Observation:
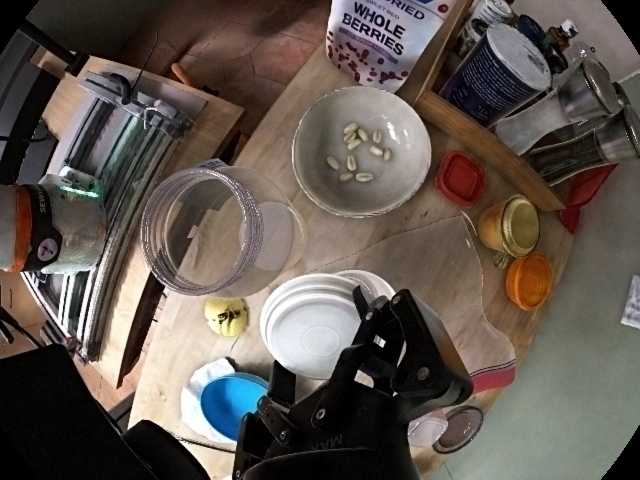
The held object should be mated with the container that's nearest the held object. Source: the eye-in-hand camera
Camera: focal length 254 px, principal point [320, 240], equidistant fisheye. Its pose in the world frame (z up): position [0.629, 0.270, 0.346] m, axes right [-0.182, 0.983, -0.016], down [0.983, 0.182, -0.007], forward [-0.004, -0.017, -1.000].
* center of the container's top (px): [353, 319]
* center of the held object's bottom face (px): [322, 332]
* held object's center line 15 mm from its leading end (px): [321, 343]
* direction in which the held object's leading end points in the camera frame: [0.04, -0.21, 0.98]
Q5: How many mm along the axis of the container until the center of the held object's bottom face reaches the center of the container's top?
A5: Hard to tell at this size: roughly 32 to 57 mm. A closer look would help.
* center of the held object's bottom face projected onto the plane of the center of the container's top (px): [322, 318]
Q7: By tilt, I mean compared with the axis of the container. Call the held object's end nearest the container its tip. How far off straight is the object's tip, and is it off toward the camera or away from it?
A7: 12°, toward the camera
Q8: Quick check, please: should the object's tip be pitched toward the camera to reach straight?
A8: No
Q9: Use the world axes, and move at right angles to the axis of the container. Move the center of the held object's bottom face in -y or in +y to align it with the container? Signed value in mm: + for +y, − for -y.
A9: 28.1
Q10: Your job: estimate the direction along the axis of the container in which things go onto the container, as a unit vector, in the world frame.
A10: [0.00, 0.00, -1.00]
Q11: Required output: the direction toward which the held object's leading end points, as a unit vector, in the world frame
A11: [-0.22, -0.01, -0.97]
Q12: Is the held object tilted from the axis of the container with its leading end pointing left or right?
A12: right
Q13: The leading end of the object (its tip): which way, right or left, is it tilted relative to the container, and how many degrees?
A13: Right, 4°
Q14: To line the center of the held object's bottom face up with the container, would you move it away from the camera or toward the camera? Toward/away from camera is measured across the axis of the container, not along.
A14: away
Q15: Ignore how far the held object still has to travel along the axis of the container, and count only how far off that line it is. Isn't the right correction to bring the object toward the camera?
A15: No
